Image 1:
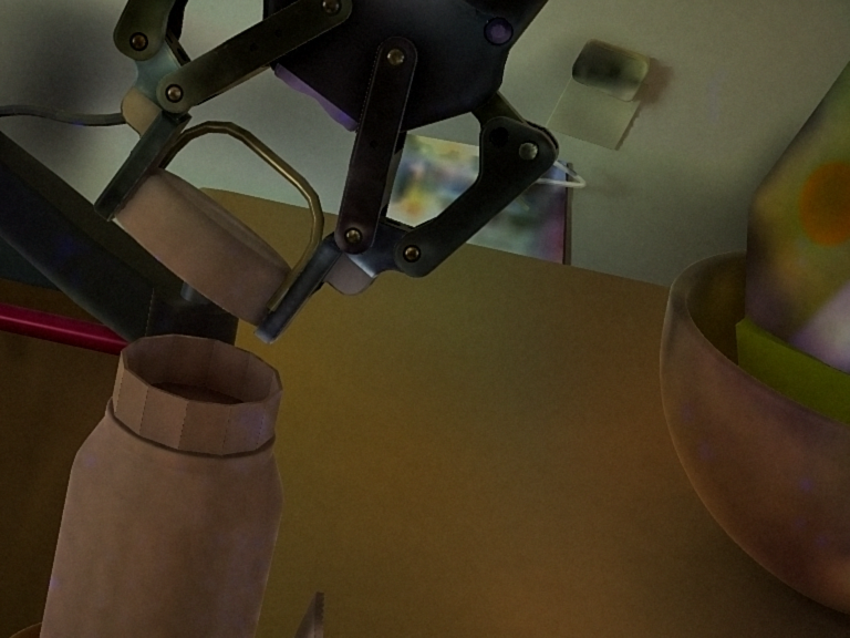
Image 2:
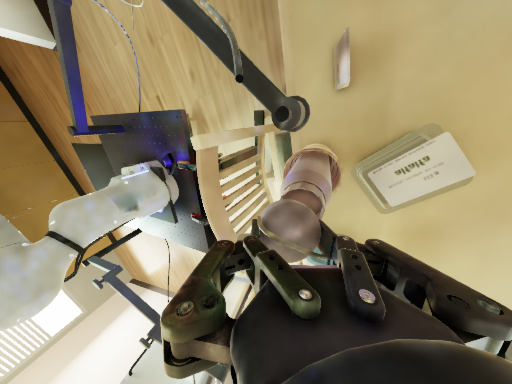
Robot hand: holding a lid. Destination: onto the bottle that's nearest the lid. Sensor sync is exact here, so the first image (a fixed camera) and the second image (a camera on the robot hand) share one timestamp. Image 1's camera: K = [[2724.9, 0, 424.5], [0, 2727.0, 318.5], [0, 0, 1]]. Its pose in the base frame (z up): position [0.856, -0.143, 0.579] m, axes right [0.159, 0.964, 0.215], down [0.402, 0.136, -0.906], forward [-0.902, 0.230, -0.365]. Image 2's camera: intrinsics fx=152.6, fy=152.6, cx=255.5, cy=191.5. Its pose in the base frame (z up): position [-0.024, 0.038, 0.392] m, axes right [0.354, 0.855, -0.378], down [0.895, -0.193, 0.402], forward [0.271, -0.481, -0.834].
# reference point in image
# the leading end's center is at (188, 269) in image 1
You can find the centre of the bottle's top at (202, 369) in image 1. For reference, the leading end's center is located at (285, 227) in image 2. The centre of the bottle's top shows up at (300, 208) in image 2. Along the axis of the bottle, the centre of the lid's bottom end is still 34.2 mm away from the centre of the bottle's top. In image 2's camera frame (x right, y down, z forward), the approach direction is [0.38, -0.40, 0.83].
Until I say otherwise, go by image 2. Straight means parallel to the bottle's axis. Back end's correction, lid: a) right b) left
b
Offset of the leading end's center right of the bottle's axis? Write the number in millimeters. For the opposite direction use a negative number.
-9
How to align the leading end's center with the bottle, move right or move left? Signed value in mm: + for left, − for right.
-9
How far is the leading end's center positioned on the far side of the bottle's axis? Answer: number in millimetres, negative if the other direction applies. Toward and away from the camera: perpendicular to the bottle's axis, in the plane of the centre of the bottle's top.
7
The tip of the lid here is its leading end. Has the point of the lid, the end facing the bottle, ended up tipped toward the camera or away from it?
Away from it
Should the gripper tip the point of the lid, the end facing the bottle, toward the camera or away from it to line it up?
Toward the camera
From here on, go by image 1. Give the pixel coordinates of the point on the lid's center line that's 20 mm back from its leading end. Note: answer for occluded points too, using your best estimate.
(226, 219)
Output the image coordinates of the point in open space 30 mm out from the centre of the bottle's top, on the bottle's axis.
(219, 284)
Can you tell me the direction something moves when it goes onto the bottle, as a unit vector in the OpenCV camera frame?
[-0.22, 0.91, 0.37]
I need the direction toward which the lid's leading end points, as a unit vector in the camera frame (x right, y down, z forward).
[-0.62, 0.78, 0.09]
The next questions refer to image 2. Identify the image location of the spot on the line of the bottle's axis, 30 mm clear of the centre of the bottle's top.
(296, 222)
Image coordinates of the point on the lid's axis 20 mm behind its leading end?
(290, 235)
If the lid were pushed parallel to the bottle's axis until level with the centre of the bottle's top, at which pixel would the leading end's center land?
(291, 210)
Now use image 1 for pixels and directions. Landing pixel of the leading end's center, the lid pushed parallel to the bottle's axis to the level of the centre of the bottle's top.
(168, 366)
